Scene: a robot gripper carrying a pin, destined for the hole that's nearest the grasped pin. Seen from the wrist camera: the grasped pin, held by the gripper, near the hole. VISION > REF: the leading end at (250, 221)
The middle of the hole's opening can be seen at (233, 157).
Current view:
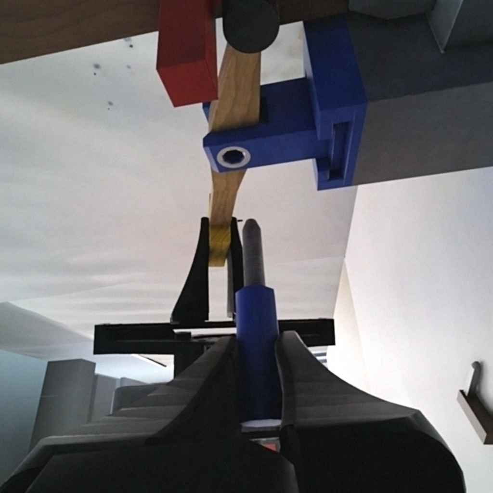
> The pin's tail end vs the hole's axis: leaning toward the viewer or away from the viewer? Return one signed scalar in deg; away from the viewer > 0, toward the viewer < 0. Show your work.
If it were straight, the pin would be seen about 63° from end-on
It's seen about 51° from end-on
Its tail end leans 63 - 51 = 12° toward the viewer, so its leading end points away from the viewer
Answer: -12
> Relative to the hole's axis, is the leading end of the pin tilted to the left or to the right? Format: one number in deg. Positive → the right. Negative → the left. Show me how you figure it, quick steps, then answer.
Leading end at (250, 221)
50 mm back along its center line: (258, 335)
If it were straight, that would be at (261, 342)
The difference has a component of 3.2 px to the left
At about 2.82 px/mm, that's 3.2 / 2.82 = 1.1 mm
Its tail end leans asin(1.1 / 50) = 1° that way, so its leading end points to the right
Answer: +1
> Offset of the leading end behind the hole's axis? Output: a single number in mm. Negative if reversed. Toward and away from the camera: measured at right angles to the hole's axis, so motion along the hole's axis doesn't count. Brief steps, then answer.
Leading end at (250, 221), hole at (233, 157)
Gap along the axis ≈ 30.9 mm
Pushed straight in, it lands at (245, 161)
Its miss has a component of 5.1 px away from the viewer
Scale that way ≈ 1.38 px/mm
Offset = 5.1 / 1.38 = 3.7 mm
Answer: +3.7
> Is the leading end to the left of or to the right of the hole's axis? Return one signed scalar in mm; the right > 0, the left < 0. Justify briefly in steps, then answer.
Leading end at (250, 221), hole at (233, 157)
Gap along the axis ≈ 30.9 mm
Pushed straight in, it lands at (245, 161)
Its miss has a component of 11.7 px to the right
Scale that way ≈ 2.2 px/mm
Offset = 11.7 / 2.2 = 5.3 mm
Answer: +5.3
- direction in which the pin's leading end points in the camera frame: [-0.04, -0.82, 0.57]
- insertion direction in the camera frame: [-0.07, -0.92, 0.40]
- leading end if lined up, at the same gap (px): (237, 218)
